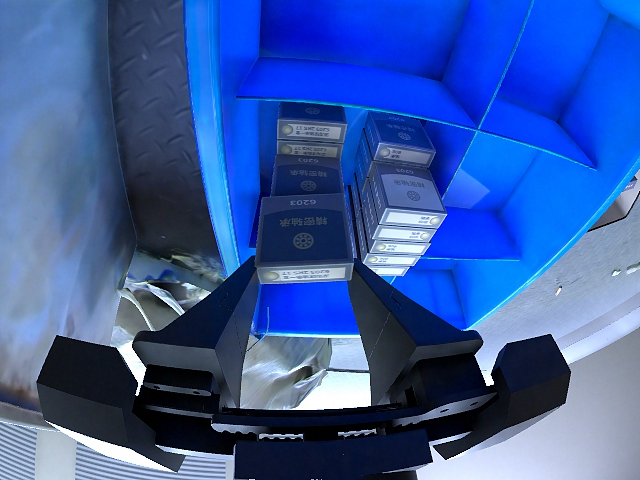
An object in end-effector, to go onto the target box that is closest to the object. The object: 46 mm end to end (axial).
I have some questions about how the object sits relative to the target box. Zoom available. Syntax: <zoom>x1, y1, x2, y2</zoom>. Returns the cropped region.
<zoom>210, 90, 420, 300</zoom>
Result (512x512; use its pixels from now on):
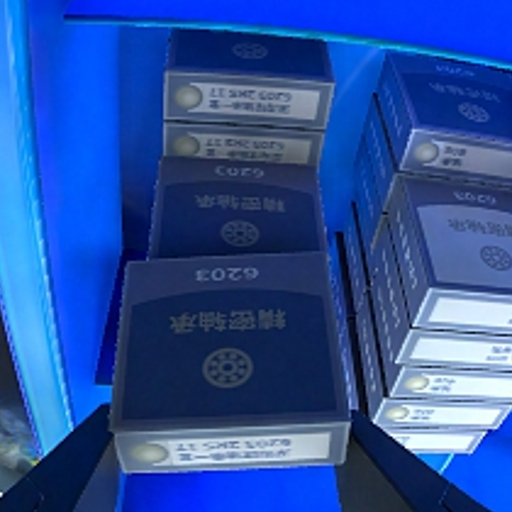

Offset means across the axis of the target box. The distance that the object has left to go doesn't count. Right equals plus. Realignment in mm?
4.3 mm

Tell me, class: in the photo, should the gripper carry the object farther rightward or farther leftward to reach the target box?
It should carry it farther rightward.
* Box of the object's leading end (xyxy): [125, 250, 327, 308]

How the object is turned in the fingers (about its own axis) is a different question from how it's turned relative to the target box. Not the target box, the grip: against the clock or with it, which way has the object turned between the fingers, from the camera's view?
against

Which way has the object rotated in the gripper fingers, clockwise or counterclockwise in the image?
Counterclockwise

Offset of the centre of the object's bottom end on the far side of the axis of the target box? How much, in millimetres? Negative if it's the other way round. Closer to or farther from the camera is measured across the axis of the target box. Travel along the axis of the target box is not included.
2.0

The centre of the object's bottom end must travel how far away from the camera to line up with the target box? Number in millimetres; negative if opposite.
-2.0

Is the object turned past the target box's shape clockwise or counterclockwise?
counterclockwise
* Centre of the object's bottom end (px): (228, 279)
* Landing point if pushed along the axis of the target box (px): (228, 148)
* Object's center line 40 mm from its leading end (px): (230, 426)
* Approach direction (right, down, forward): [-0.04, -0.80, 0.60]
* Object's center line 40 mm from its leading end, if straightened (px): (228, 428)
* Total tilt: 1.1°
